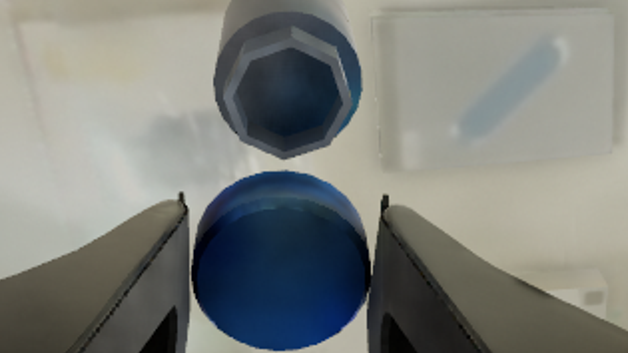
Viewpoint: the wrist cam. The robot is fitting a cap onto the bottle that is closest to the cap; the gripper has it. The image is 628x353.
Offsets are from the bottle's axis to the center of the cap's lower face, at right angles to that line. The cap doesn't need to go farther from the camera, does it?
No, it doesn't.

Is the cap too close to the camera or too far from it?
Too far

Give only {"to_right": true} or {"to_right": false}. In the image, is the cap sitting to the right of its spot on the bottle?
{"to_right": false}

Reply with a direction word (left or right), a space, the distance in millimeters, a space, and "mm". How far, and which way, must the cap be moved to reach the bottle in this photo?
right 1.5 mm

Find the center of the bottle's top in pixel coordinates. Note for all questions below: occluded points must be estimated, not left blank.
x=288, y=101

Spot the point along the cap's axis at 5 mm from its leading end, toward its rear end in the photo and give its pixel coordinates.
x=280, y=265

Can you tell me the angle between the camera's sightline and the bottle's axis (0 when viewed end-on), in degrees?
20.1

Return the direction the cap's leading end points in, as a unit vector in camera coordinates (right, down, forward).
[0.00, -0.51, 0.86]

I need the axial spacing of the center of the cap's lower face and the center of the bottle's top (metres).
0.0207

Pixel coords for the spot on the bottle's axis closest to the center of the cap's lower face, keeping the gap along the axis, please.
x=289, y=151

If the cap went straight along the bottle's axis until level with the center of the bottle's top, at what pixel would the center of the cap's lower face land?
x=280, y=189

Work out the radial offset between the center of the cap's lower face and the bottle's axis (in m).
0.0158
